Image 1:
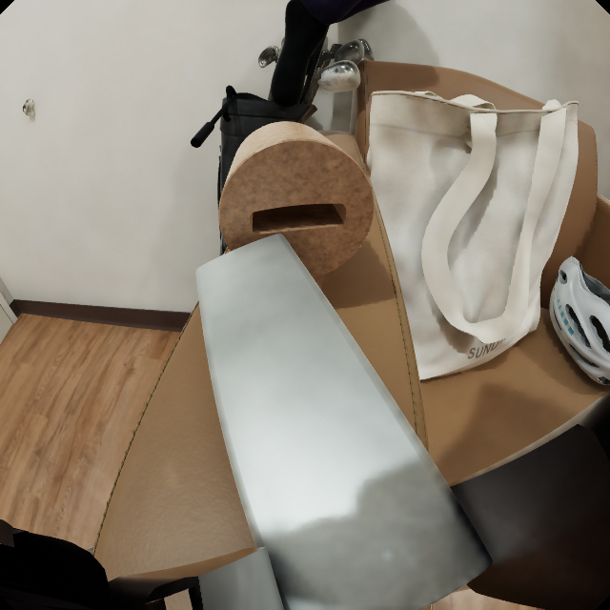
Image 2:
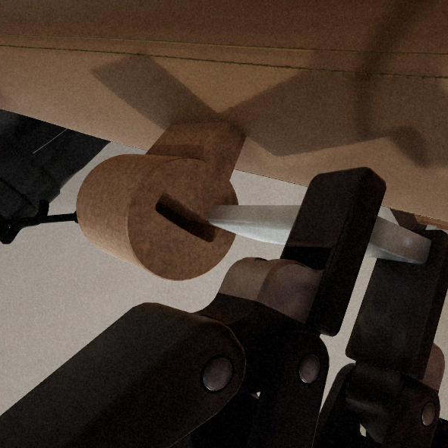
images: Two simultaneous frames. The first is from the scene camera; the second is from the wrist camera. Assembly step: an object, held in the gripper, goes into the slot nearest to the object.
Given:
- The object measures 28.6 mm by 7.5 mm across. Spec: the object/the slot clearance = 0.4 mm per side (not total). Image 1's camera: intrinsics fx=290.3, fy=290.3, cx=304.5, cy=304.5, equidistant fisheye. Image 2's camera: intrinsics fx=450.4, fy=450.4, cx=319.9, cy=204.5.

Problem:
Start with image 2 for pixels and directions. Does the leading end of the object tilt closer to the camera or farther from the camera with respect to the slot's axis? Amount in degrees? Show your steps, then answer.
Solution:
If it were straight, the object would be seen about 37° from end-on
It's seen about 25° from end-on
Its rear end leans 37 - 25 = 12° closer to the camera, so its leading end points farther from the camera
So: 12° farther
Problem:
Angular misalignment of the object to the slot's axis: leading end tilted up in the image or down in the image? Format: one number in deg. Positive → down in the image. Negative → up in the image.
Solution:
3
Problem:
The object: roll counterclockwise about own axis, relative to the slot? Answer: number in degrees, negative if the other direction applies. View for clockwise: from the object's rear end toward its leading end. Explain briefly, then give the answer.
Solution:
Across its leading end, its midline runs from (237, 234) to (242, 216)
Matched to the slot, that would run from (235, 233) to (244, 217)
So it's rolled about 10° counterclockwise
So: 10
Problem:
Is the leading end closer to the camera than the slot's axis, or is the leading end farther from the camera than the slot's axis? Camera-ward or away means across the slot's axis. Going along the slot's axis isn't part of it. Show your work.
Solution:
Image 2: leading end at (240, 225), slot at (188, 219)
Image 1: leading end at (240, 257), slot at (298, 217)
Let g be the gap along the axis, d the offset away from image 2's camera, and s the offset downward in image 2
s ≈ -2.6 mm
In image 2 it looks 20.3 mm out along the axis: 0.51 g + 0.86 d + 0.01 s = 20.3
In image 1 it looks -19.9 mm across the axis (right is positive): -1.0 d - 0.08 s = -19.9
Solving: g = 5.9 mm, d = 20.1 mm
So: farther
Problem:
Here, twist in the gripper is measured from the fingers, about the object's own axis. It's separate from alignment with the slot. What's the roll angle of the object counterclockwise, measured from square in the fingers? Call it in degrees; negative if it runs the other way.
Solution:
10
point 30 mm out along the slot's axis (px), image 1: (315, 275)
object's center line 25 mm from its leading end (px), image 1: (260, 310)
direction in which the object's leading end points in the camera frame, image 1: [-0.35, -0.61, 0.71]
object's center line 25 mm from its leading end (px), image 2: (268, 227)
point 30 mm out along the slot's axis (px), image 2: (233, 230)
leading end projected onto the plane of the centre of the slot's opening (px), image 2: (231, 223)
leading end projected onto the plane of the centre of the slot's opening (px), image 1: (241, 247)
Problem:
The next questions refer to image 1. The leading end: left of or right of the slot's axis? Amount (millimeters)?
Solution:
18.3 mm left
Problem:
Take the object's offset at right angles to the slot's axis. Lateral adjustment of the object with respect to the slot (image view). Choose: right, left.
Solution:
Right
